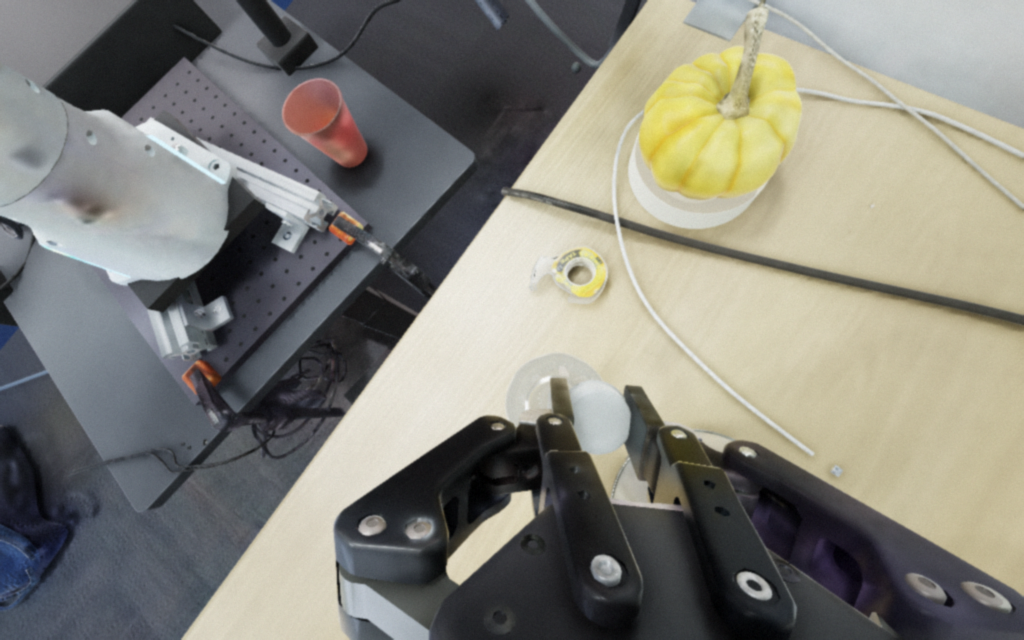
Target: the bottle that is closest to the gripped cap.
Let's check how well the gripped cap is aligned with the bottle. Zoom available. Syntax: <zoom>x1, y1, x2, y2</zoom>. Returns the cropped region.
<zoom>460, 280, 680, 500</zoom>
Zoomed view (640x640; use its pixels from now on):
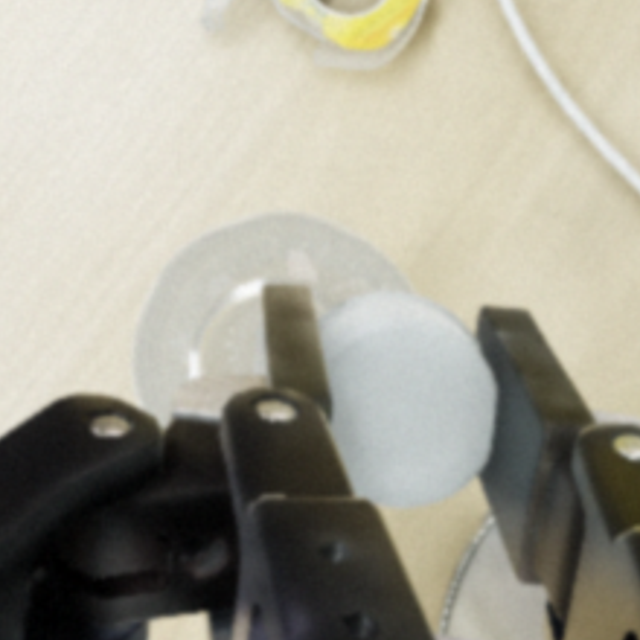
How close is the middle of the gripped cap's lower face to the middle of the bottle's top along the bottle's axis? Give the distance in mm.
Can't tell exactly from nearly end-on: roughly 8 to 29 mm. A side view would settle it.
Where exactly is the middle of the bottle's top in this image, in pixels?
(275,367)
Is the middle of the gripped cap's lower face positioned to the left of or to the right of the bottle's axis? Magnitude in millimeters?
17 mm right
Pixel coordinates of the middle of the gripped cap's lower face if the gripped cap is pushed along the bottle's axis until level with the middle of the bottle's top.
(379,382)
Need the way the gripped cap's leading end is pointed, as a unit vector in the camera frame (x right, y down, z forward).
[0.06, -0.05, 1.00]
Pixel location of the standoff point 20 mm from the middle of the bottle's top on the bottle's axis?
(271,370)
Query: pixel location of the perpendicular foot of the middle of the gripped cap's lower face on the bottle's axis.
(270,371)
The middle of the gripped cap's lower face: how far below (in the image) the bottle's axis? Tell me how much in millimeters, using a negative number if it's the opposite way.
2
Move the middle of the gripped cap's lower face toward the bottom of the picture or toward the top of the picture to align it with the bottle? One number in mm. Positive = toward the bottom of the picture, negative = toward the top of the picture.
-2
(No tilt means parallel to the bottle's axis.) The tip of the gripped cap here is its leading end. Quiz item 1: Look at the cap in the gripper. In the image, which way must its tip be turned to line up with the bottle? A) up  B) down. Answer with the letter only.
B
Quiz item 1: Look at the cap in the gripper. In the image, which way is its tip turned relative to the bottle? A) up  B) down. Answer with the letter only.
A
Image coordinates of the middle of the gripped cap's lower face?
(389,388)
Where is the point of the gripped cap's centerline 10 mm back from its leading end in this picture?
(400,409)
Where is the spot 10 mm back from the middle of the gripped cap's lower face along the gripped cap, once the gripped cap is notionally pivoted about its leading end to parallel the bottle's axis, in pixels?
(394,391)
